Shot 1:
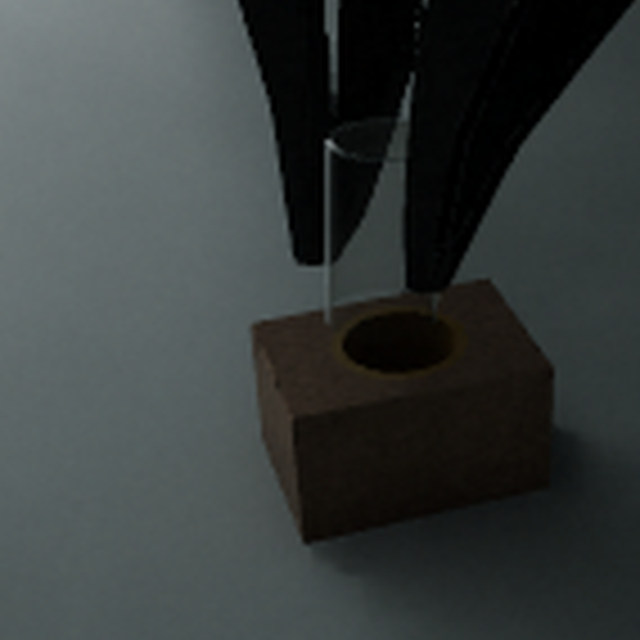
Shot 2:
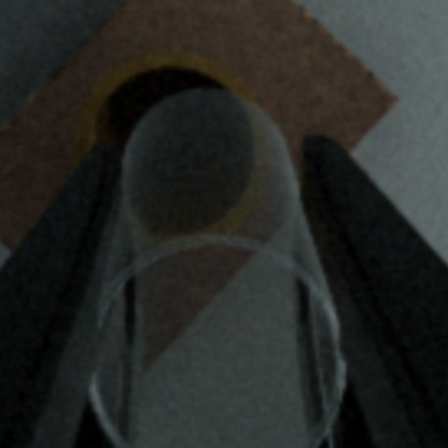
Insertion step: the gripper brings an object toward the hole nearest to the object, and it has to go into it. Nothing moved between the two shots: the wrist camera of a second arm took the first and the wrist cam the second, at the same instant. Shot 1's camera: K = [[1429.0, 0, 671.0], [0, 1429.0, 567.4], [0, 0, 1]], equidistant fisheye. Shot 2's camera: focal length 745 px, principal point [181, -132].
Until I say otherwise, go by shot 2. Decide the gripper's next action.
Swing the object's rear end 4° to the near side, pivoting on its leading end. Shift the object 5.0 mm left and 1.4 mm to the near side. Then slide it straight in.
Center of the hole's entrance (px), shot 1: [399, 341]
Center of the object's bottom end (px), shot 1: [382, 315]
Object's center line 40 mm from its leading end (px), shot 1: [383, 140]
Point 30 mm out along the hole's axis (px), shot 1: [395, 216]
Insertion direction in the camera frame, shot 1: [-0.08, 0.75, 0.65]
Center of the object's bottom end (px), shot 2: [206, 171]
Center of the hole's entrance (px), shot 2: [171, 150]
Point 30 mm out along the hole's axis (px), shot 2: [165, 243]
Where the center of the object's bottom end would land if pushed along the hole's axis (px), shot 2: [205, 160]
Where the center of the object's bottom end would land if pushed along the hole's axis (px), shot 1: [382, 332]
